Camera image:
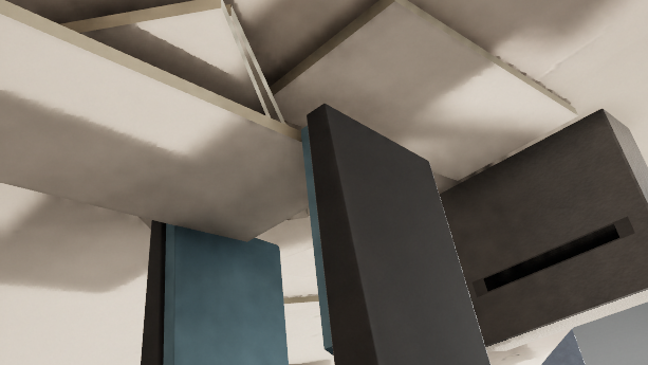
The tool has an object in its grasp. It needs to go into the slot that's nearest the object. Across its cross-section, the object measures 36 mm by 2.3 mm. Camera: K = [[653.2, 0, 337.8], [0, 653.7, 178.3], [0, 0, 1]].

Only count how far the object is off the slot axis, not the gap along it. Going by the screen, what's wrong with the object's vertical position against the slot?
It's high

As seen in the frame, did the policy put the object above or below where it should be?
Above

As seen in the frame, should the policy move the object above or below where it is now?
Below

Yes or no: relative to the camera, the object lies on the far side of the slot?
Yes

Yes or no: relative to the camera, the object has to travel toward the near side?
Yes

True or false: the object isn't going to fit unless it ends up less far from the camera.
True

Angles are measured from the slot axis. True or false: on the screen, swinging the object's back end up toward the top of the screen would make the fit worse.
True

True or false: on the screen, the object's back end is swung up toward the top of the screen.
True

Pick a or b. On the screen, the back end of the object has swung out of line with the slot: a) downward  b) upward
b
